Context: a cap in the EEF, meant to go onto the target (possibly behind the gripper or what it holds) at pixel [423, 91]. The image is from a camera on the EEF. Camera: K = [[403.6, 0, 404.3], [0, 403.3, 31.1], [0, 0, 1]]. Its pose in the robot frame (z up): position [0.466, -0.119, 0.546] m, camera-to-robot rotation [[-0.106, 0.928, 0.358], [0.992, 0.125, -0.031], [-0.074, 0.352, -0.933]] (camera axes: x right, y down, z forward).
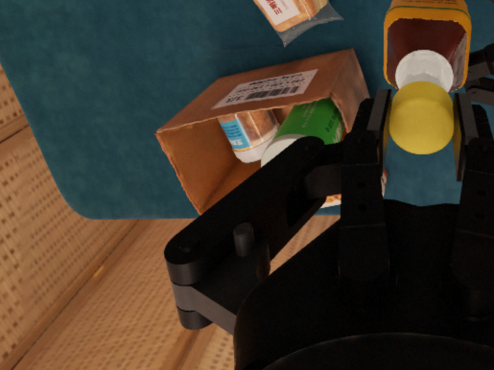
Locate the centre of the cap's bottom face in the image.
(422, 108)
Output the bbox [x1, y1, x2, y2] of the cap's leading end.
[391, 80, 453, 134]
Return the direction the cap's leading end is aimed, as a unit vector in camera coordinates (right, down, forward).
[0.07, -0.35, 0.93]
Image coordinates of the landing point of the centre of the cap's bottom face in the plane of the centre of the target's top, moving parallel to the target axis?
(423, 95)
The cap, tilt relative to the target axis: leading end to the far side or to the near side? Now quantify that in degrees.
Near side, 0.2°
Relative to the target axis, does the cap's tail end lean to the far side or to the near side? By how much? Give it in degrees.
Far side, 0.2°
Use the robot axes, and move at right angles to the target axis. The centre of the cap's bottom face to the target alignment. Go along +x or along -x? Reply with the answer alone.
-x
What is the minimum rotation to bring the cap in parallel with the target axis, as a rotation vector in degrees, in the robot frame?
[0, 0, 0]
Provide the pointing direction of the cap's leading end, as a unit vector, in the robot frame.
[0.00, 0.00, -1.00]
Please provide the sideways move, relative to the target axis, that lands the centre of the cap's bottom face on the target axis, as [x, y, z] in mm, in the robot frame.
[-2.0, -0.2, 0.0]
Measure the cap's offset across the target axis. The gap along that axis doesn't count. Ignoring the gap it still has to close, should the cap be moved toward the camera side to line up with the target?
Yes
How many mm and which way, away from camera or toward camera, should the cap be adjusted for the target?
2.0 mm toward the camera.
